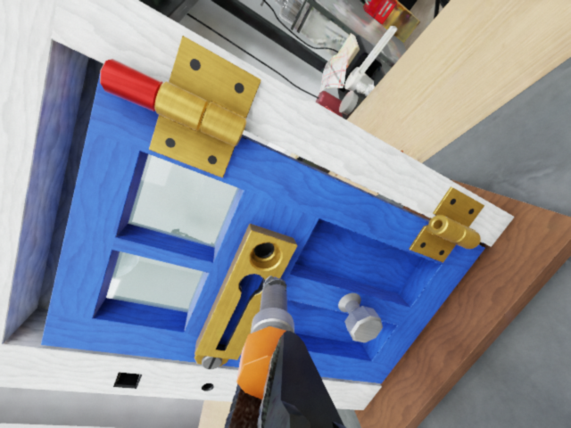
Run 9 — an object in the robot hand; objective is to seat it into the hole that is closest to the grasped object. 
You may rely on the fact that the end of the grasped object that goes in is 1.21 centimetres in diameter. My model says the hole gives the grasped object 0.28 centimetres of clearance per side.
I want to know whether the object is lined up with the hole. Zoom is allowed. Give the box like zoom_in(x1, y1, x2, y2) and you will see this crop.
zoom_in(220, 220, 370, 370)
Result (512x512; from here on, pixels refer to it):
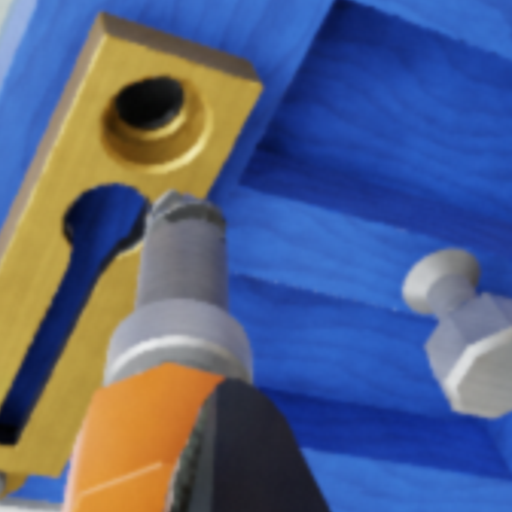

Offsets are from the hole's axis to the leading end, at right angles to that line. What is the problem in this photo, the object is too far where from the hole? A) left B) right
B

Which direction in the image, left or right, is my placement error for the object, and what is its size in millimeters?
Right, 2 mm

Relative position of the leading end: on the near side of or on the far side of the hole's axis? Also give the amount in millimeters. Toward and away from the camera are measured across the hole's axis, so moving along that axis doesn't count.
Far side, 3 mm

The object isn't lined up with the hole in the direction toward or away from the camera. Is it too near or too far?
Too far

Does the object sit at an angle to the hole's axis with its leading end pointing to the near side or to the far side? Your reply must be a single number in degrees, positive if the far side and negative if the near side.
5

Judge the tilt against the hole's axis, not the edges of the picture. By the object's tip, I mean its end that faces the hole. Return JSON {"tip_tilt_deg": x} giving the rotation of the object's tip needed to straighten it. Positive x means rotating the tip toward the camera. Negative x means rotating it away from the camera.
{"tip_tilt_deg": 5}
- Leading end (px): (187, 198)
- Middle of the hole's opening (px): (156, 124)
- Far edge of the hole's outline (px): (168, 165)
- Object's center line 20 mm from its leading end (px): (183, 288)
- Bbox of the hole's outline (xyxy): [104, 78, 207, 167]
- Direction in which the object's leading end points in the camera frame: [-0.01, -0.34, 0.94]
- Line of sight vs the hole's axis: 33 deg
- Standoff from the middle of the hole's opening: 18 mm
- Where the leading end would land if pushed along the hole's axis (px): (168, 133)
